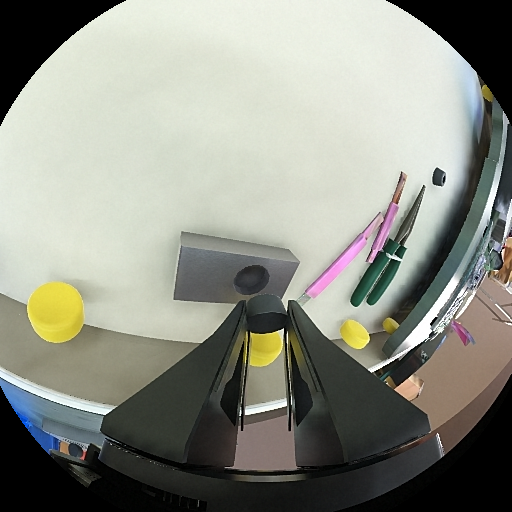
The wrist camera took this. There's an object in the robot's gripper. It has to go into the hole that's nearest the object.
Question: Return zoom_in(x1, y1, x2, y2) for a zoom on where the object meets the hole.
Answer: zoom_in(210, 230, 310, 330)
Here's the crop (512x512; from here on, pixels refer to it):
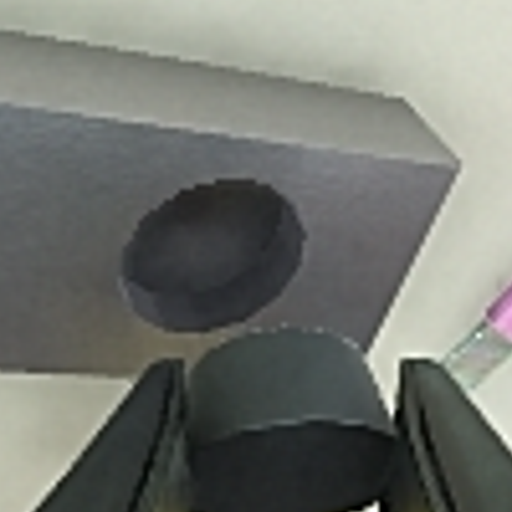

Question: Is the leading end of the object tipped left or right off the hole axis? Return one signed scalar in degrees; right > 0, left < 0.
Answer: 16

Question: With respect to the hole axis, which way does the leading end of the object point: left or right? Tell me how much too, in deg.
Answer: Right, 16 deg

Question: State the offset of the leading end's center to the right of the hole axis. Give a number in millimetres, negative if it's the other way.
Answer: 0.2

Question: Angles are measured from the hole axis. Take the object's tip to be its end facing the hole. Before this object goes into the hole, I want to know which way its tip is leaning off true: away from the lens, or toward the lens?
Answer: Toward the lens

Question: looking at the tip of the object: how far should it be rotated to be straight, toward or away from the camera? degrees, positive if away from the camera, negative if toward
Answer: +6°
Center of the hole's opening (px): (214, 260)
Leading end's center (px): (274, 375)
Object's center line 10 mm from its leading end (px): (286, 465)
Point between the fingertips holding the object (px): (287, 414)
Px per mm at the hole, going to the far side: 6.6
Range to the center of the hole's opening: 11.4 cm
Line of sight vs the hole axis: 43 deg
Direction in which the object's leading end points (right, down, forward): [-0.09, -0.69, 0.72]
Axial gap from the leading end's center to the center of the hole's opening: 19.2 mm
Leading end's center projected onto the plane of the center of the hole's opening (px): (214, 258)
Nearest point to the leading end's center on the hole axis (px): (273, 378)
